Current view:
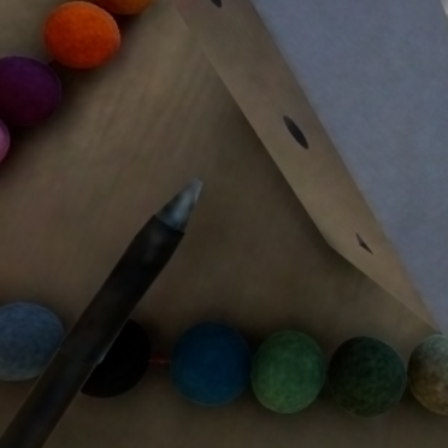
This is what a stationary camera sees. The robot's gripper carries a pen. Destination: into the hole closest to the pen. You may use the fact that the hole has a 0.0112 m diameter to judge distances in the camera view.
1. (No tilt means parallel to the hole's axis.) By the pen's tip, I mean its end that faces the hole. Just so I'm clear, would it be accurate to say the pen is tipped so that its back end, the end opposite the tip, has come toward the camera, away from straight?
No

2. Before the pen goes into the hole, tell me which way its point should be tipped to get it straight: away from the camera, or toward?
Away

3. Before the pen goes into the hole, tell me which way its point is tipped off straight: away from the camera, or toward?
Toward

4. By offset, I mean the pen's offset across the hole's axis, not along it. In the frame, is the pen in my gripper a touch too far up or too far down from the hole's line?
up

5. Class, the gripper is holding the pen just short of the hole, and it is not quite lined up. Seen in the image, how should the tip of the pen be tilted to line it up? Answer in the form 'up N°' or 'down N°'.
down 21.2°

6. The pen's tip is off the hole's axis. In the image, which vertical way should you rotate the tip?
Down

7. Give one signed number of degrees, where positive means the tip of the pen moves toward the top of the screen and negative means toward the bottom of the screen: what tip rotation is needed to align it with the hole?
-21.2
